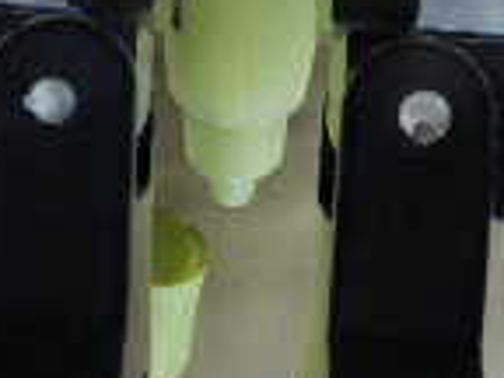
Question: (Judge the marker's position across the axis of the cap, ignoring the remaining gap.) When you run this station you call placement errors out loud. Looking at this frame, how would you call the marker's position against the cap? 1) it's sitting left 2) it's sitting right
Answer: 2
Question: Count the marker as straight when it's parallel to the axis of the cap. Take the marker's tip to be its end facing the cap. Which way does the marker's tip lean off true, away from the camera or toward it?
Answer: Away
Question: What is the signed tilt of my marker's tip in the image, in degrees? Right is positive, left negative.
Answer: 11°
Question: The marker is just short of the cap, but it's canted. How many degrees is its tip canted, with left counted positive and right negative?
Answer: -11°
